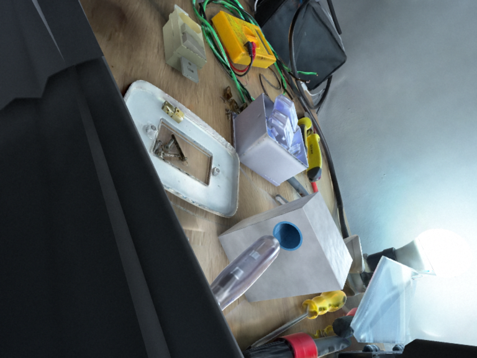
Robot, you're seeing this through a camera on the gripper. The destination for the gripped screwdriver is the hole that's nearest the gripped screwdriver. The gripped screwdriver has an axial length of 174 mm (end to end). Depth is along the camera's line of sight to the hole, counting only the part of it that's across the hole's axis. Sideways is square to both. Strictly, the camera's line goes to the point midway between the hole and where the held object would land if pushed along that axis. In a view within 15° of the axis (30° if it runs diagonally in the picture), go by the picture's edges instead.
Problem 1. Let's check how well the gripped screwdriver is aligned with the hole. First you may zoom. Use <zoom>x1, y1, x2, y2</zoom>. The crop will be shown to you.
<zoom>210, 210, 310, 310</zoom>
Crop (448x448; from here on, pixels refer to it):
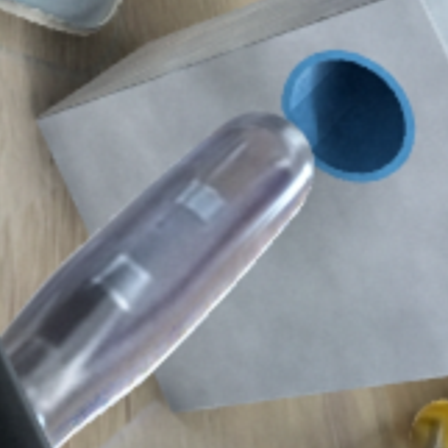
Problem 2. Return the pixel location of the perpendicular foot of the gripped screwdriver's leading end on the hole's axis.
(320, 145)
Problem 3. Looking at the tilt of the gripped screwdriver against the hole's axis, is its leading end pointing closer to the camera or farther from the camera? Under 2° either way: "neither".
neither
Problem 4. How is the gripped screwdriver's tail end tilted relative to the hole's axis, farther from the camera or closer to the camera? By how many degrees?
1° closer
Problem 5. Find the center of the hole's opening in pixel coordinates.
(346, 116)
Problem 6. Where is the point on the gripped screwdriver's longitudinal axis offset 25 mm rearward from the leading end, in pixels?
(199, 225)
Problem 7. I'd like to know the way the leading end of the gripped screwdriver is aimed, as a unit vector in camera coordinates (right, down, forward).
[0.52, -0.20, 0.83]
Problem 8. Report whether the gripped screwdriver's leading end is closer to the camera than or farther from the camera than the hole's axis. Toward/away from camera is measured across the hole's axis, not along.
farther
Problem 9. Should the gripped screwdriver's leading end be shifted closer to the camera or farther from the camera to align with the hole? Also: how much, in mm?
7.1 mm closer
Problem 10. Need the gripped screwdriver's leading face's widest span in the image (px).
96
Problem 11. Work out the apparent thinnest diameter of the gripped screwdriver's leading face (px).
76
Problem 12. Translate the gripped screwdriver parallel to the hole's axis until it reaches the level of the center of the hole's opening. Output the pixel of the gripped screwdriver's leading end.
(301, 123)
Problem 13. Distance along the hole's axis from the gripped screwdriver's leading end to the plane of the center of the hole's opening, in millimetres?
11.0 mm
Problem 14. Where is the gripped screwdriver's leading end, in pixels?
(273, 152)
